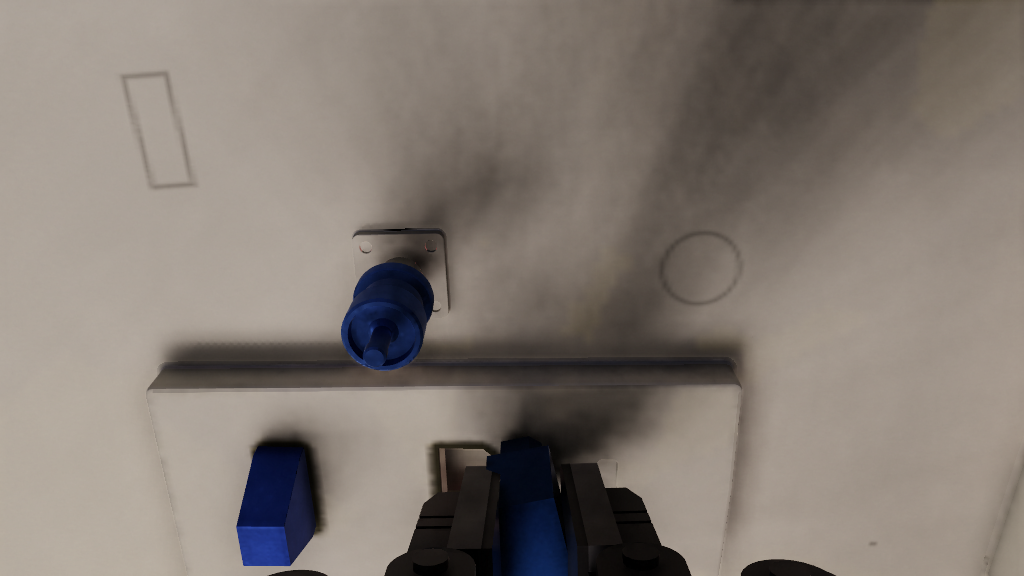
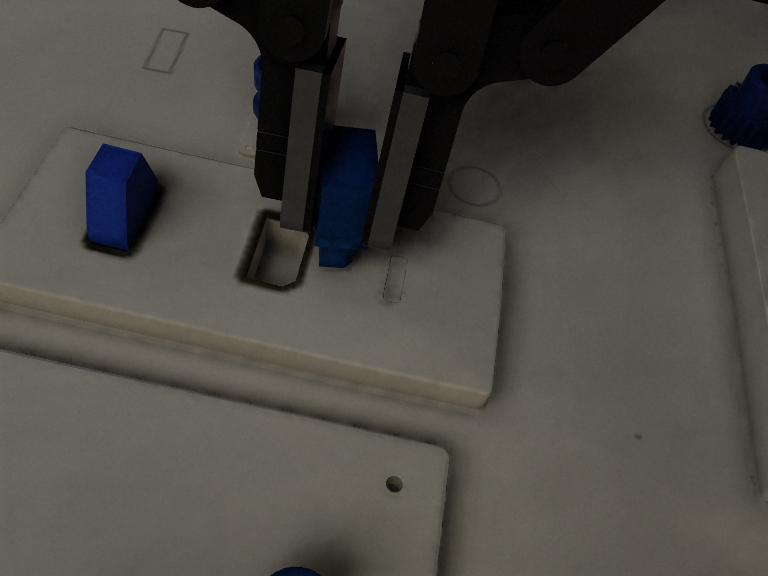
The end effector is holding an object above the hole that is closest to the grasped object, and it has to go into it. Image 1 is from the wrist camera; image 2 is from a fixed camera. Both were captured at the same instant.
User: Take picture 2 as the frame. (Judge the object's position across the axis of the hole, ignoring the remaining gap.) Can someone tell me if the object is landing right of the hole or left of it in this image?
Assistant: It's landing right of it.

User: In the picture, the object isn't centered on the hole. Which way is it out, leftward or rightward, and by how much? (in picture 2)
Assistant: Rightward, 13.0 mm

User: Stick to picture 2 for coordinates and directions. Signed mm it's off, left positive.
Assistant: -13.0 mm

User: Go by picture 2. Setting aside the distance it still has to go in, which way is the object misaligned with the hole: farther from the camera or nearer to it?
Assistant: Farther

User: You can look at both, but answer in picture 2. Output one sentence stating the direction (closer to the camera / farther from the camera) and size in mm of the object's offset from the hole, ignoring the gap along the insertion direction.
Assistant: The object is 3.1 mm farther from the camera.

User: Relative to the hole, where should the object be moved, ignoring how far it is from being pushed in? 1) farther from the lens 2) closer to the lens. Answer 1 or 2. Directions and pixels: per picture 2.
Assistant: 2

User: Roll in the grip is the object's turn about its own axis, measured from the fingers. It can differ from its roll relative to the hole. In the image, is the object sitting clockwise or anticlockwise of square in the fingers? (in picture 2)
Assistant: anticlockwise

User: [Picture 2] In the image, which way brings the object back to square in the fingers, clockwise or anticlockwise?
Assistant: clockwise

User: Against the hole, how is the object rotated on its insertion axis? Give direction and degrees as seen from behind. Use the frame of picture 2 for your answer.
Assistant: Anticlockwise 12.3°

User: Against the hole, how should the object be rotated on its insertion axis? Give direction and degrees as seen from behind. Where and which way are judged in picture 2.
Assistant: Clockwise 12.3°

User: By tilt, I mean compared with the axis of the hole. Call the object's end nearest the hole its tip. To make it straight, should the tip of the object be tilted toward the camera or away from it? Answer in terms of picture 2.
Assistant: The tip should be tilted 5.3° away from the camera.
